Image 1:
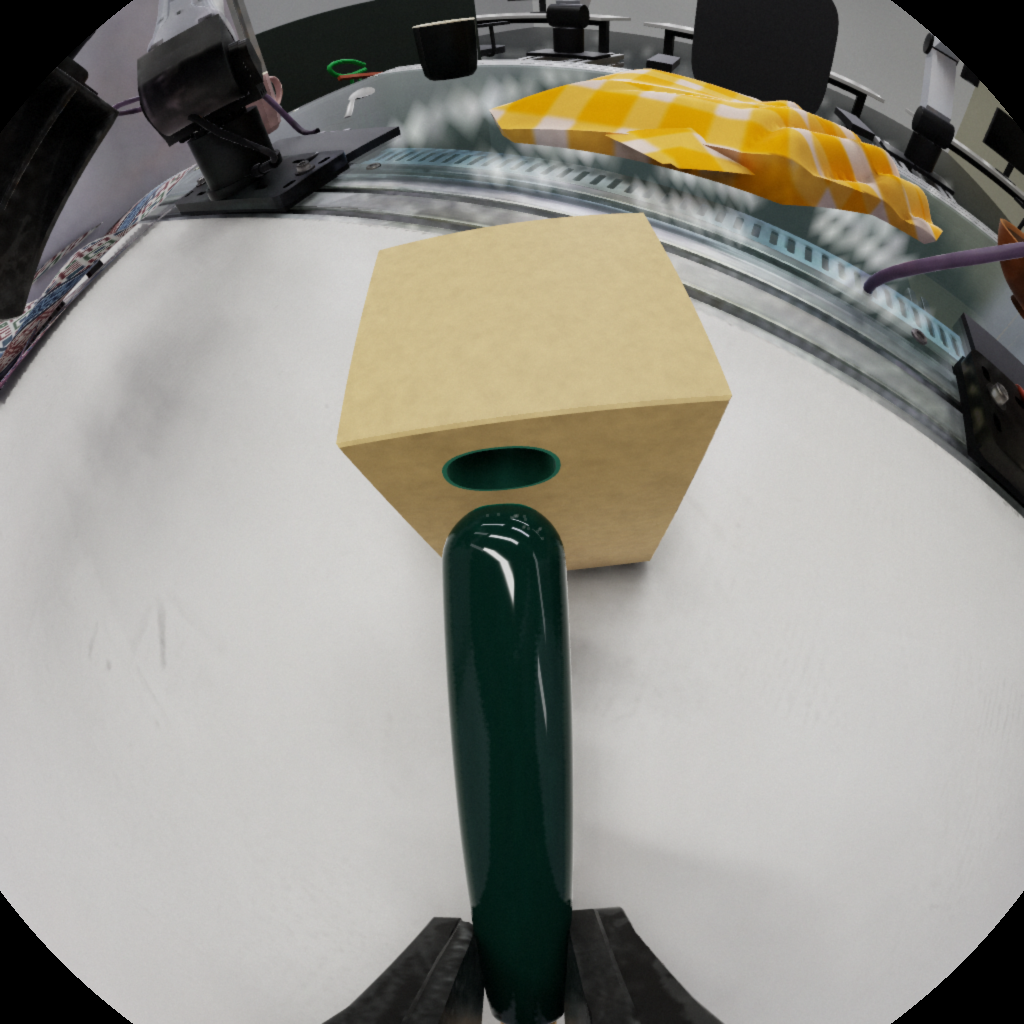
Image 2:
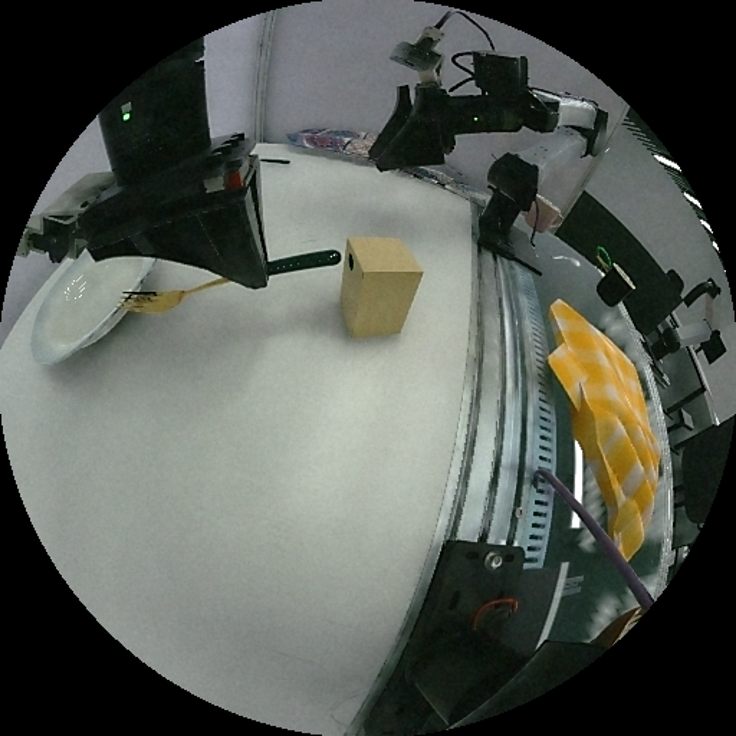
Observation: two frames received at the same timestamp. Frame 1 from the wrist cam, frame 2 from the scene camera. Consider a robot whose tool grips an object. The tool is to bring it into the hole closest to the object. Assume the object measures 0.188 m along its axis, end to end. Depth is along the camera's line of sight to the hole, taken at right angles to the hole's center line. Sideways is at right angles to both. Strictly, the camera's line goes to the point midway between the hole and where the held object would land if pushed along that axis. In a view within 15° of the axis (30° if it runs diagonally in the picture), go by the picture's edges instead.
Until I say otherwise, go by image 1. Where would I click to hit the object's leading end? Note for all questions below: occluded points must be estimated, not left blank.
(501, 506)
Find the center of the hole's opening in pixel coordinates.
(501, 470)
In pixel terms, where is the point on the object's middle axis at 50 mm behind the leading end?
(519, 899)
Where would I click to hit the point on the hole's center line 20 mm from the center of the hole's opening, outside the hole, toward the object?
(509, 614)
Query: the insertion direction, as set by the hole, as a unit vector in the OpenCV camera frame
[-0.06, -0.92, 0.40]
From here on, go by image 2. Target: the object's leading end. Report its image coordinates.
(341, 256)
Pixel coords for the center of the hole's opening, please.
(350, 261)
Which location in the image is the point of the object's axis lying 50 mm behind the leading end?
(273, 267)
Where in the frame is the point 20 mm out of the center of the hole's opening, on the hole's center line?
(324, 263)
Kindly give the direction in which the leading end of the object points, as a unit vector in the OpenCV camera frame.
[0.97, -0.18, 0.15]
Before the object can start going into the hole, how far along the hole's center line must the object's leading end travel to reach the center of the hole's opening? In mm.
8.1 mm
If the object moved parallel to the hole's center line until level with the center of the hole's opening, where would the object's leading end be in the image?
(352, 255)
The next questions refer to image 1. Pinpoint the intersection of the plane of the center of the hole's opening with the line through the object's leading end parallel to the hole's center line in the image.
(498, 448)
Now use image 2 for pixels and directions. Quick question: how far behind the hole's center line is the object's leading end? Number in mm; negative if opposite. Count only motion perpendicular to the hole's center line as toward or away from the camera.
-3.6
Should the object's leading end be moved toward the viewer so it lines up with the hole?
No
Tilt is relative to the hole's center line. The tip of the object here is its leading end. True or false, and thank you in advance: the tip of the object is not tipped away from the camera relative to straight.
True
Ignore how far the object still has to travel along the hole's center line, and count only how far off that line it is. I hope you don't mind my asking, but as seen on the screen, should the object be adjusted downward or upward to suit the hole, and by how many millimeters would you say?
Downward, 4.6 mm
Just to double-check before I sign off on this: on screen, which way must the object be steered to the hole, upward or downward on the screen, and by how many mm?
Downward, 4.6 mm
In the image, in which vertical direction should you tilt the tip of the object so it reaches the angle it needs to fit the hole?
Down
